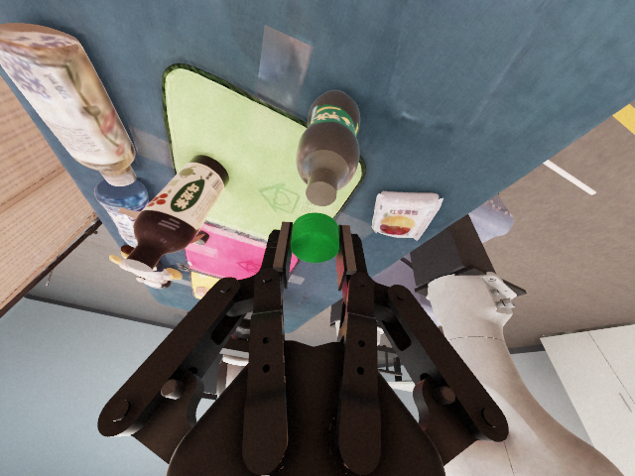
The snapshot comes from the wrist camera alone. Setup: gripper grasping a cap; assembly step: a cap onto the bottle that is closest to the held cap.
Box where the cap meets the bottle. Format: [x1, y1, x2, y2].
[230, 130, 380, 280]
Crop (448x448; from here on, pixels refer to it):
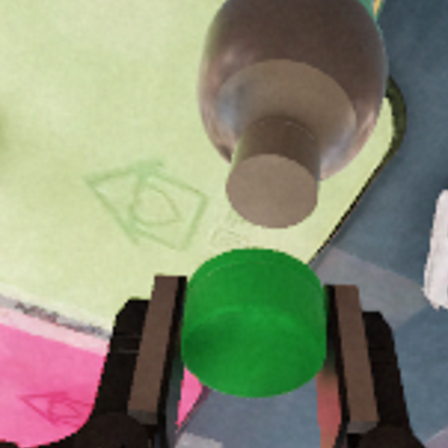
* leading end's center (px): (255, 297)
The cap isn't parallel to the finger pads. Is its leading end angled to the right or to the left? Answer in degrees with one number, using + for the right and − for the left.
0
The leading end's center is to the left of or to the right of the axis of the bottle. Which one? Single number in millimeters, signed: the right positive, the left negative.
0.3
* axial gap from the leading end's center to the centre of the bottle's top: 43.3 mm
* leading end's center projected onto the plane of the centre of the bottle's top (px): (276, 175)
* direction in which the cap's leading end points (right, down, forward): [0.01, -0.74, 0.67]
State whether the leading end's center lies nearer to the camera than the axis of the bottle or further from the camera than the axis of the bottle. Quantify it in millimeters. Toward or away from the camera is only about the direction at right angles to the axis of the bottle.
nearer, 6.7 mm
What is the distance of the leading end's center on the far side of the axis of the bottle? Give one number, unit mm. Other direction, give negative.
-6.7
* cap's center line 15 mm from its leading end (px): (253, 349)
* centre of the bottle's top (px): (271, 194)
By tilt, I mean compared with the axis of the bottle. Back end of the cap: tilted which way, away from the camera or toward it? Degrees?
Toward the camera, 4°
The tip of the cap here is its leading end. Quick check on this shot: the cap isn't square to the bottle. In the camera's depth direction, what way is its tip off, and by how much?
Away from the camera, 4°
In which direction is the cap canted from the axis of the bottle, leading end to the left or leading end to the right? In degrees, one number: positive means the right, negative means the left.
-6
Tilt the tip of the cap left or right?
Right
